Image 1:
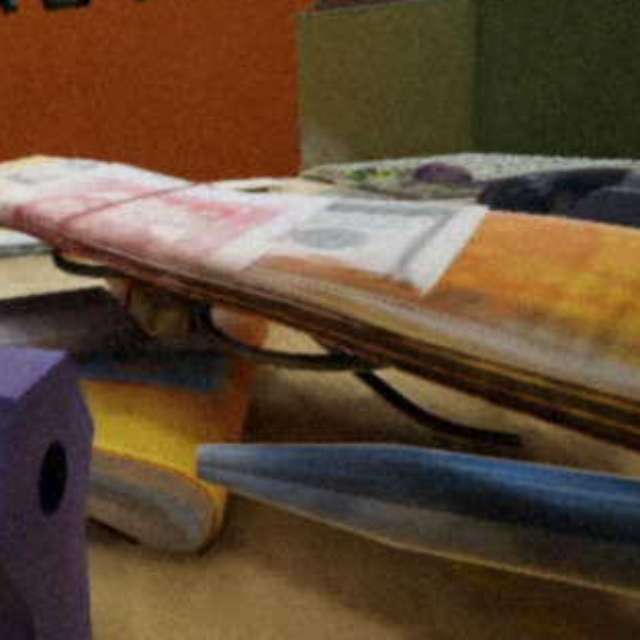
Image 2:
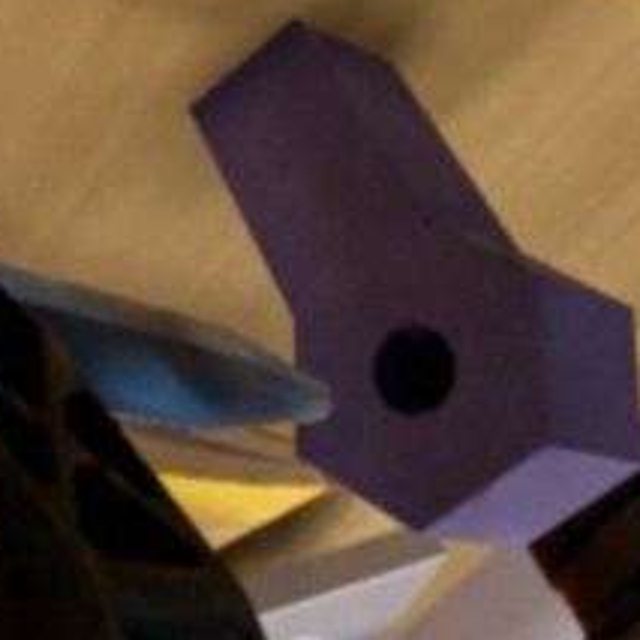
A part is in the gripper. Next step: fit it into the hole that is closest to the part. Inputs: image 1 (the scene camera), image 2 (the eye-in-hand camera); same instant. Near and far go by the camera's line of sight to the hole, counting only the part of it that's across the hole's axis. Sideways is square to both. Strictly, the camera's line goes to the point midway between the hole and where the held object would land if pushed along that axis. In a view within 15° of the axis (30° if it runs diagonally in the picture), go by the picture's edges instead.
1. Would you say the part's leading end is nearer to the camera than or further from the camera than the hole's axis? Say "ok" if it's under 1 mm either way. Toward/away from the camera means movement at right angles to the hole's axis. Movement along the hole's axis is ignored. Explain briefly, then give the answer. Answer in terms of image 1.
Image 1: leading end at (197, 461), hole at (53, 478)
Image 2: leading end at (314, 399), hole at (413, 369)
Let g be the gap along the axis, d the offset away from image 1's camera, and s the offset downward in image 1
s ≈ -4.7 mm
In image 1 it looks 16.5 mm out along the axis: 0.93 g + 0.37 d + 0.01 s = 16.5
In image 2 it looks 8.3 mm out along the axis: 0.48 g + 0.85 d + 0.23 s = 8.3
Solving: g = 17.3 mm, d = 1.3 mm
Answer: Further
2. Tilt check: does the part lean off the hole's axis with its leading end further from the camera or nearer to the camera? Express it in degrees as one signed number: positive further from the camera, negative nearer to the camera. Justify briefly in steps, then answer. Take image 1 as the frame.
If it were straight, the part would be seen about 80° from end-on
It's seen about 81° from end-on
Its tail end leans 81 - 80 = 1° further from the camera, so its leading end points nearer to the camera
Answer: -1
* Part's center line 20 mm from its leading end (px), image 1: (399, 492)
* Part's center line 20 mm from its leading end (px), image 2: (190, 375)
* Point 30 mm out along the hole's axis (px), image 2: (251, 331)
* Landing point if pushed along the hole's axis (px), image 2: (404, 417)
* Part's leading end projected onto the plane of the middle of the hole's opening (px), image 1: (61, 440)
